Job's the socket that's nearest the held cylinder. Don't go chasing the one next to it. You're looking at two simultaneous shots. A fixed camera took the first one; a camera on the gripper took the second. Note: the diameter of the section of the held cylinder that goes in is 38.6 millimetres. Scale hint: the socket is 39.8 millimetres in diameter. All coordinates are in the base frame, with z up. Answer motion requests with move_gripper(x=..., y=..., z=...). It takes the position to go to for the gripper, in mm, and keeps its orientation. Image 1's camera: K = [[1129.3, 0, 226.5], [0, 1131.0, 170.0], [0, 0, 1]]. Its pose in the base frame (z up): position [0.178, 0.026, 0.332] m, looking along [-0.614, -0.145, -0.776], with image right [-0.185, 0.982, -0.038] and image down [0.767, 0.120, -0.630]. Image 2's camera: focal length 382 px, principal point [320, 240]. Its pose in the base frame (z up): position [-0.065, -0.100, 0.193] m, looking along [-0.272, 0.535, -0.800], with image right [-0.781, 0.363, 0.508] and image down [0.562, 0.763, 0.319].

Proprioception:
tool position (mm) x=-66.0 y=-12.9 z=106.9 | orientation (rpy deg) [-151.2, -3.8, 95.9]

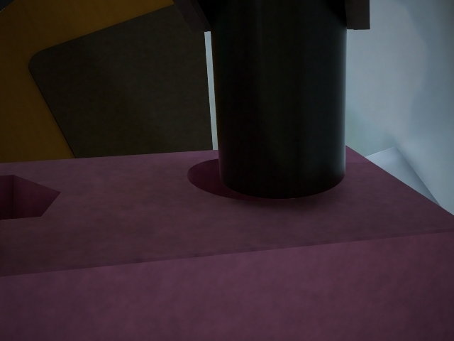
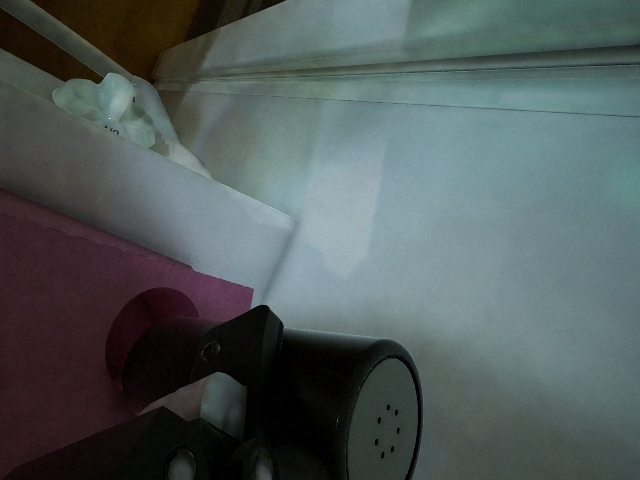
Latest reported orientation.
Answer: [-151.2, -3.8, 95.9]

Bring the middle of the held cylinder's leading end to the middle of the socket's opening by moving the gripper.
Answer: move_gripper(x=-67.3, y=-22.6, z=101.3)
